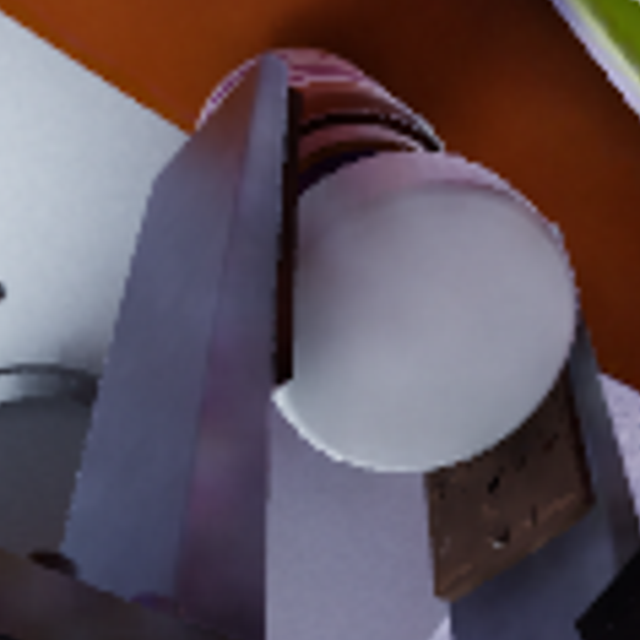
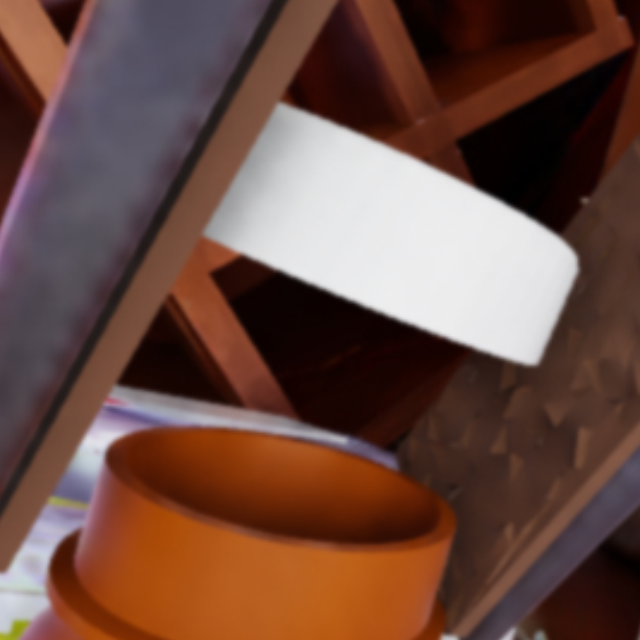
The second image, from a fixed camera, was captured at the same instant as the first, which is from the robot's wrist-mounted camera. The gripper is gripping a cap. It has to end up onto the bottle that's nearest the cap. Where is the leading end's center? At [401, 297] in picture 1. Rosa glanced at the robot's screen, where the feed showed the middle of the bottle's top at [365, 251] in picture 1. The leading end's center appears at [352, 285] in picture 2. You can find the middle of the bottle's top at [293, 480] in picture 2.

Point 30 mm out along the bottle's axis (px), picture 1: [421, 331]
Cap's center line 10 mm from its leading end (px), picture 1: [428, 334]
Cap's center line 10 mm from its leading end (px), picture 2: [396, 186]
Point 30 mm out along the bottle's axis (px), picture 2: [385, 167]
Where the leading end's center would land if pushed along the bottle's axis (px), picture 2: [295, 480]
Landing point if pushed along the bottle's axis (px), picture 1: [368, 250]
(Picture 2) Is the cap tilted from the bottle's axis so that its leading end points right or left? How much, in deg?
Left, 7°
